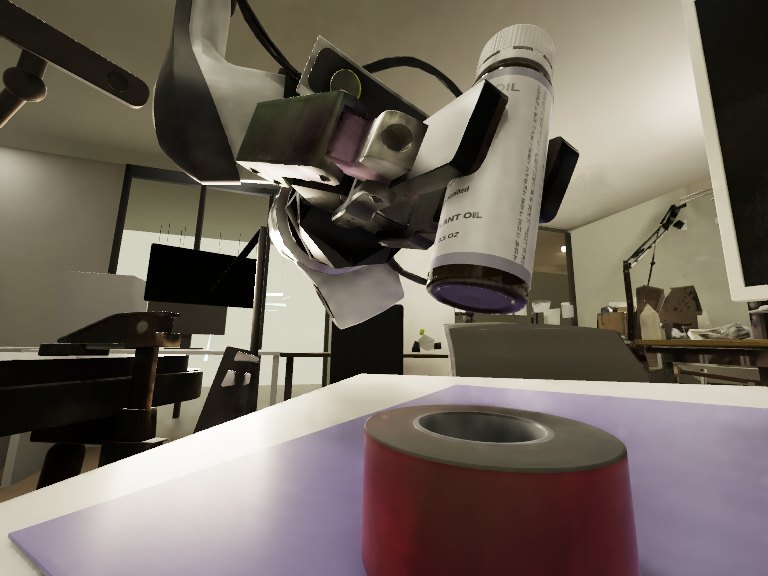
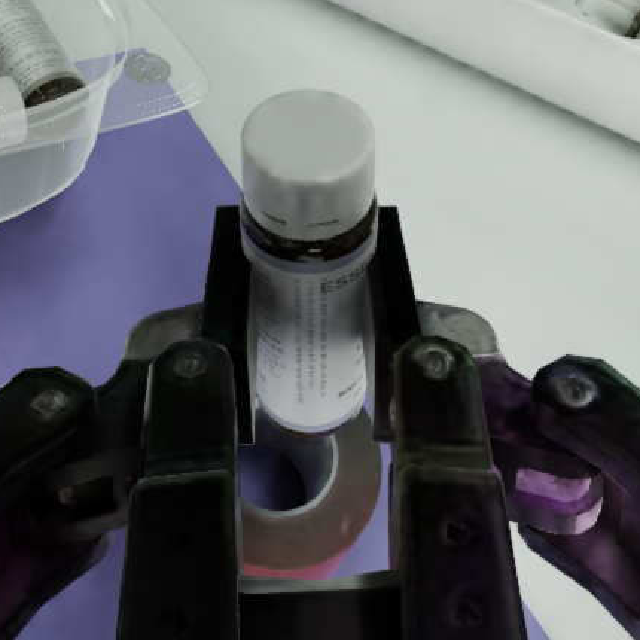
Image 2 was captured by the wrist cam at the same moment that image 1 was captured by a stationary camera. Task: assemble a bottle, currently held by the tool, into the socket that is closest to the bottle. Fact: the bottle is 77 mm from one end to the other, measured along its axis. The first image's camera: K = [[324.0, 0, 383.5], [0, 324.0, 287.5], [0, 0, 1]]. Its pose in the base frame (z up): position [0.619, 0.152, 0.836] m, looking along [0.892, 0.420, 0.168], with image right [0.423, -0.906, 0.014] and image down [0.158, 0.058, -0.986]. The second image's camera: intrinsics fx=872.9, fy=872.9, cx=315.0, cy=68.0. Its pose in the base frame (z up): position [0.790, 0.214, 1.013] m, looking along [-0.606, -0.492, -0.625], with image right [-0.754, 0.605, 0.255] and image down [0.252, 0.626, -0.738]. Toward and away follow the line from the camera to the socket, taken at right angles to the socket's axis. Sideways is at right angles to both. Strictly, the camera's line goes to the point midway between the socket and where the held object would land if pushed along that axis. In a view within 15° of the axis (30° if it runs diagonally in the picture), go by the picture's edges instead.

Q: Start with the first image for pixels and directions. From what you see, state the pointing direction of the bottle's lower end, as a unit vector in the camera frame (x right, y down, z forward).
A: [-0.24, 0.93, -0.28]
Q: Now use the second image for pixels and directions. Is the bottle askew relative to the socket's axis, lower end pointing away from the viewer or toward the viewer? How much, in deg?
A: 6.4° away
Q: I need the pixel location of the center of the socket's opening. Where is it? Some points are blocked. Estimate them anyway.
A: (277, 450)
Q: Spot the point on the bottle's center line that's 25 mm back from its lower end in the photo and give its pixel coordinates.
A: (310, 321)
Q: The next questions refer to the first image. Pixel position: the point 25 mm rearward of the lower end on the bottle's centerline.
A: (489, 208)
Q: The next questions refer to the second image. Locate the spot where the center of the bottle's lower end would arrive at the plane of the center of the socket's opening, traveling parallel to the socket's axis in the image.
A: (280, 448)
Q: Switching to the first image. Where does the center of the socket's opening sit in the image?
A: (478, 424)
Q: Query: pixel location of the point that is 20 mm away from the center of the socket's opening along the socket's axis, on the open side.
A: (475, 333)
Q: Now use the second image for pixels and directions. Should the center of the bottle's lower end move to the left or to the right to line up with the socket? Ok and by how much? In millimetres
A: 0.4 mm left
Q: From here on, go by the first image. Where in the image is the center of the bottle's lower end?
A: (473, 300)
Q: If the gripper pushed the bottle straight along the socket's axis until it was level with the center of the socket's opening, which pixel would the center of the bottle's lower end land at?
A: (477, 425)
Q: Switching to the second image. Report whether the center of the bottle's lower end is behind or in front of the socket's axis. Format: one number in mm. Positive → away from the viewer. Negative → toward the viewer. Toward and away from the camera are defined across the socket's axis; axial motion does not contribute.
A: 0.8
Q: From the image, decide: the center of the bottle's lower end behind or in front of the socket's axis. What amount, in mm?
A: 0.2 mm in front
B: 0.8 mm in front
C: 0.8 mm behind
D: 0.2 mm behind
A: C
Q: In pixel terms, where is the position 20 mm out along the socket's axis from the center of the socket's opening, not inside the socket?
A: (298, 408)
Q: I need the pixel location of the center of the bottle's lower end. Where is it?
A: (310, 388)
